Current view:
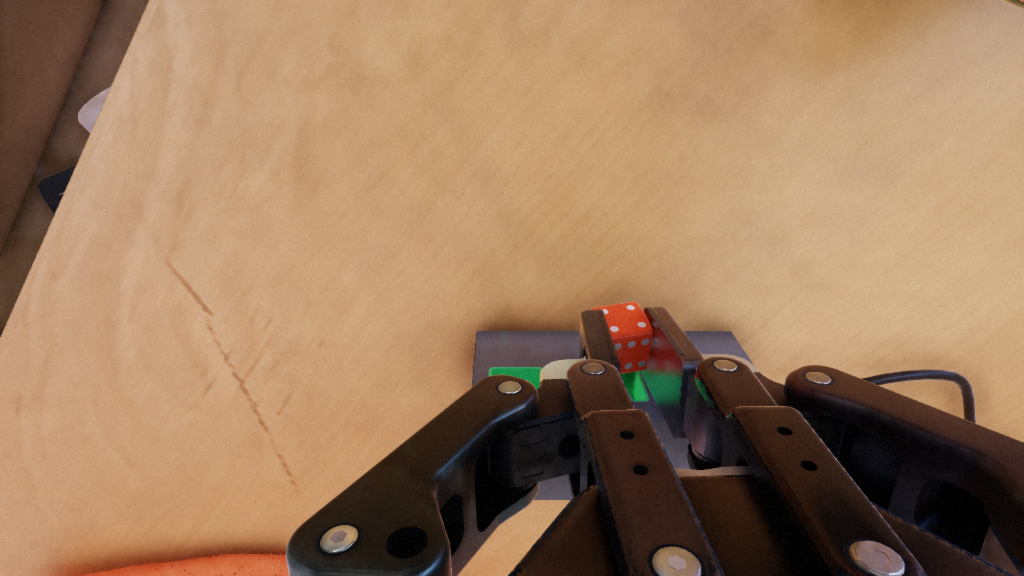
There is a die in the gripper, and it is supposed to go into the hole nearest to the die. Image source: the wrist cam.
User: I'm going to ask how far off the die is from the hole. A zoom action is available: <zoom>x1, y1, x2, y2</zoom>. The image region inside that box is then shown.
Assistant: <zoom>550, 290, 710, 450</zoom>
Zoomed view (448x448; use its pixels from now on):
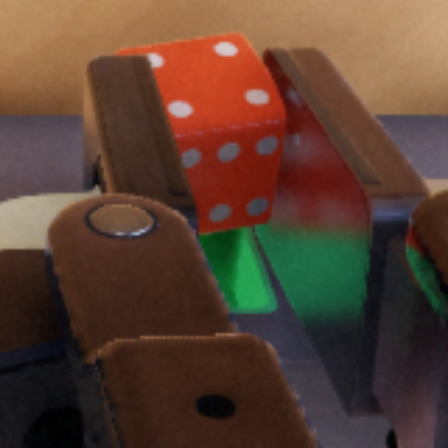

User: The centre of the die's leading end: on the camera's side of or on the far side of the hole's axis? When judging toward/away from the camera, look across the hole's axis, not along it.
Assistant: far side

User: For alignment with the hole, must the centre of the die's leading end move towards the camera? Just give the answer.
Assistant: yes

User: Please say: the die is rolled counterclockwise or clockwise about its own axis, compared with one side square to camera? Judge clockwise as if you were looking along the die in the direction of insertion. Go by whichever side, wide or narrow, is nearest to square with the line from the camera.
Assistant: counterclockwise

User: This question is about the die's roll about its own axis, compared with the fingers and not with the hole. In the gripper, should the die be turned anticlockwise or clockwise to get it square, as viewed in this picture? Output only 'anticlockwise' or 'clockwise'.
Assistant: clockwise

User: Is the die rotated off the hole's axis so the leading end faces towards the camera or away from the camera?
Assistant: away

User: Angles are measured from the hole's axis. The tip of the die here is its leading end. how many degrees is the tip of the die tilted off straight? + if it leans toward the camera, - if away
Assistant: -8°

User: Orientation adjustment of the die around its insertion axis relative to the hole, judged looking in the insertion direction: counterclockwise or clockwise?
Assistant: clockwise
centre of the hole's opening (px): (182, 262)
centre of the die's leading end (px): (189, 189)
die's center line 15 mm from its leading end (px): (203, 81)
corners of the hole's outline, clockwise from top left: (100, 219), (240, 219), (272, 308), (119, 308)
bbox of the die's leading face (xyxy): [100, 134, 284, 249]
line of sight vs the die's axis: 49°
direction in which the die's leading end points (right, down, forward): [0.02, 0.82, 0.58]
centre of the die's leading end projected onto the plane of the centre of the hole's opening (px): (183, 244)
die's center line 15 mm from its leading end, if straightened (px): (202, 69)
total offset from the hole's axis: 3.3 mm
